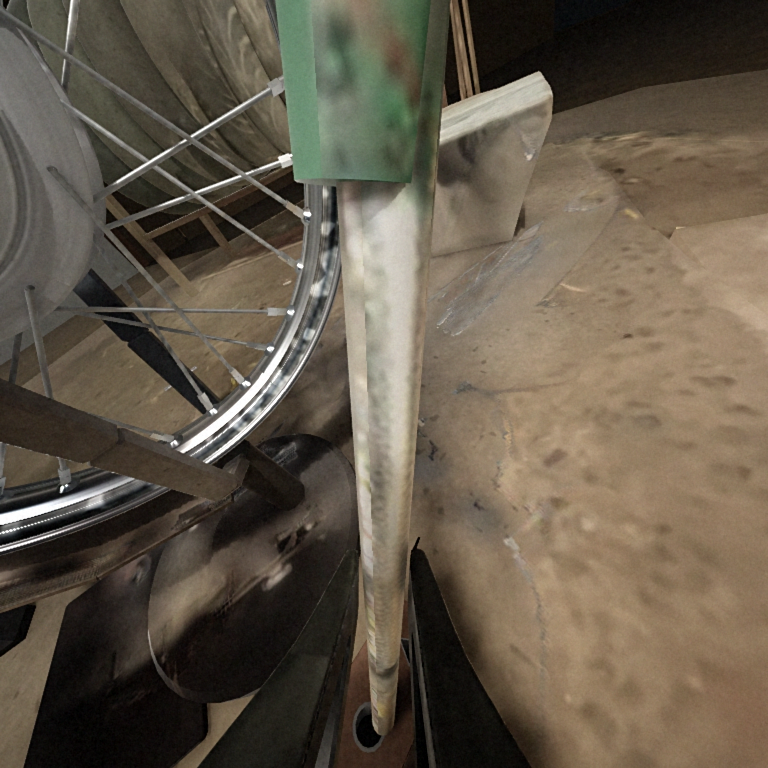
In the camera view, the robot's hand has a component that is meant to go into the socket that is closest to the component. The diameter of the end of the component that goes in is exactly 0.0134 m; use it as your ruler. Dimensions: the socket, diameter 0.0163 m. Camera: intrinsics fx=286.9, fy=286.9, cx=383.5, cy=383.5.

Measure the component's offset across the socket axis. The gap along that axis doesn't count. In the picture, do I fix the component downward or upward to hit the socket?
Fix it downward in the picture.
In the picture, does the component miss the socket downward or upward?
It misses upward in the picture.
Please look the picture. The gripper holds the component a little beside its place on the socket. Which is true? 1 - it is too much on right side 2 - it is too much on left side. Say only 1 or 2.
1
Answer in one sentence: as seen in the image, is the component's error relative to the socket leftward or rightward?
Its error is rightward.
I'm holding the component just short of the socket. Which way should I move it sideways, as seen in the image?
Left.
